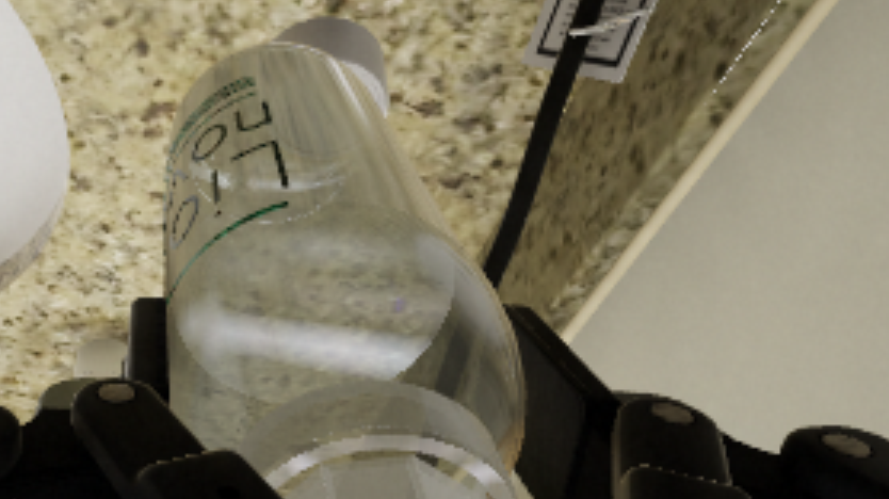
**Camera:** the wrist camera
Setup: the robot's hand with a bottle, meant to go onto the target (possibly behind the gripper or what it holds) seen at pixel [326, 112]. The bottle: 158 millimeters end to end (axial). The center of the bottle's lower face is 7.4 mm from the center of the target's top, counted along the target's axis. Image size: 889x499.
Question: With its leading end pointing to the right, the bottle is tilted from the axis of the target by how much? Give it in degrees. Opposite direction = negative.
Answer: -4
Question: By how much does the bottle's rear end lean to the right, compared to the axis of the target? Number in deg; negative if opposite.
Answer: 4
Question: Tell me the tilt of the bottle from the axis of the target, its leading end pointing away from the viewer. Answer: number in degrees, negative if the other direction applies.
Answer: 13
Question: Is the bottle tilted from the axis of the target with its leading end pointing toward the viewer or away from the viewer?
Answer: away
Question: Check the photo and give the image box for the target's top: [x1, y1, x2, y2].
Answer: [266, 60, 388, 160]
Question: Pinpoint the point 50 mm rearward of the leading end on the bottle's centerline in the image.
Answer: x=293, y=225
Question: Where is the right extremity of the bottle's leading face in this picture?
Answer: x=372, y=118
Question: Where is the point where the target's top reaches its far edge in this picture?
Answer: x=332, y=160
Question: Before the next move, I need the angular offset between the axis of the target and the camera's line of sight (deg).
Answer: 35°
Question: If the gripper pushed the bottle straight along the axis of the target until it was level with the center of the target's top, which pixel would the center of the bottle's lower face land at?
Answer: x=269, y=123
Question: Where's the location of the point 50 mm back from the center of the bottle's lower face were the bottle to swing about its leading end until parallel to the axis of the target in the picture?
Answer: x=284, y=265
